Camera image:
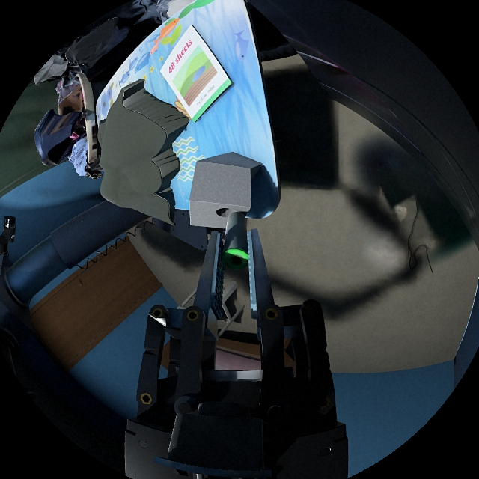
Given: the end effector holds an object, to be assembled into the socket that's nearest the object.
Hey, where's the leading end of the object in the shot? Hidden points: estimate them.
[236, 219]
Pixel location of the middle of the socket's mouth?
[226, 212]
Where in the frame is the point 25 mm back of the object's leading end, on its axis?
[236, 230]
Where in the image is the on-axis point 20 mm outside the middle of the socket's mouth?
[225, 230]
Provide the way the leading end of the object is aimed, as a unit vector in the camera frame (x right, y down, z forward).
[0.01, -0.53, 0.85]
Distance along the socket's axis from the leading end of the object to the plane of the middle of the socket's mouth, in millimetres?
6.6 mm
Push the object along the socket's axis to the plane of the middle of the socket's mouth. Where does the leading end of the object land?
[237, 213]
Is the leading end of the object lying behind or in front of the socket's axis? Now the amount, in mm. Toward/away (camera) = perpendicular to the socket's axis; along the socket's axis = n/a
Unclear from this view: probably between 5.0 mm in front and 5.0 mm behind. I'd look again from closer, or from another side.
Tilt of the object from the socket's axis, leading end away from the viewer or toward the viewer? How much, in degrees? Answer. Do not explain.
39 degrees away
